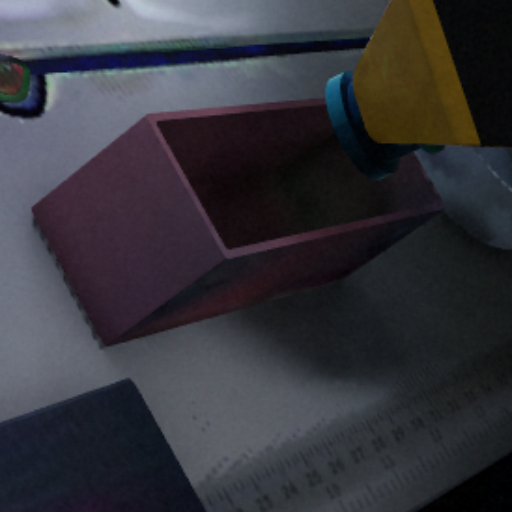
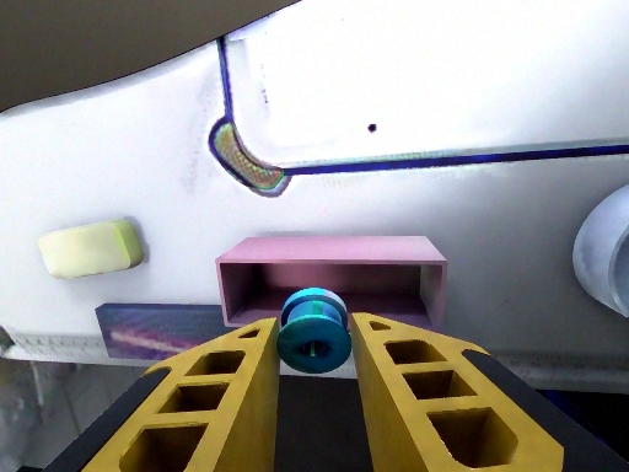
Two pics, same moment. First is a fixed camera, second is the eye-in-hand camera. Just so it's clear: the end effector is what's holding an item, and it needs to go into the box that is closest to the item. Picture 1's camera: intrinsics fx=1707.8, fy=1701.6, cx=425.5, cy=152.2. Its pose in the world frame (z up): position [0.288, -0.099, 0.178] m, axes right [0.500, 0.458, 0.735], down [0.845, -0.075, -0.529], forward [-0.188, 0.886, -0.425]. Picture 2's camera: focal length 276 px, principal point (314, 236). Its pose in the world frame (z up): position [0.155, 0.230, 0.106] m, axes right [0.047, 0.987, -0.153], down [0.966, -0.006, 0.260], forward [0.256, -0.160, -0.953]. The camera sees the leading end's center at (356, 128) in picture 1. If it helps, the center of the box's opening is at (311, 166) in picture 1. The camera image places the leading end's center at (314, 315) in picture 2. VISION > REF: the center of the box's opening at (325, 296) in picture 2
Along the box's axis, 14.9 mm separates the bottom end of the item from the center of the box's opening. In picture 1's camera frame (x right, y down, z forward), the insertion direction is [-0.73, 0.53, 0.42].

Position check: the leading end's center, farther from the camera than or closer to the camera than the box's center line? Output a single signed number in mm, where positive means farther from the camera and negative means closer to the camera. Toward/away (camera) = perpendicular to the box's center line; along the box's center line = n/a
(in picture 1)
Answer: -1.9
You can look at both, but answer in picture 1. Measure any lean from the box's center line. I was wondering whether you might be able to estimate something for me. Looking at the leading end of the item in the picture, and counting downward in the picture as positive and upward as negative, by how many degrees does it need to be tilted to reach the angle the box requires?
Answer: +11°
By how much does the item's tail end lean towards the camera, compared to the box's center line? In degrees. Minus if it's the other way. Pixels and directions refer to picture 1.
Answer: -5
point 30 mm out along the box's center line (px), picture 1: (413, 90)
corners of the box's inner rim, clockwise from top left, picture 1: (153, 120), (378, 98), (440, 203), (226, 250)
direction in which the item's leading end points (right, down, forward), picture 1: [-0.86, 0.40, 0.33]
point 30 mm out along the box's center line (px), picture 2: (313, 342)
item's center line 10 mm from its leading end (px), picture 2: (314, 335)
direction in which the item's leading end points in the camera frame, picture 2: [0.01, -0.40, 0.91]
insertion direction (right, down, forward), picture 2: [0.15, -0.26, 0.95]
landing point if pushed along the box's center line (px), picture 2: (320, 296)
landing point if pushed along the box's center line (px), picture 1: (306, 165)
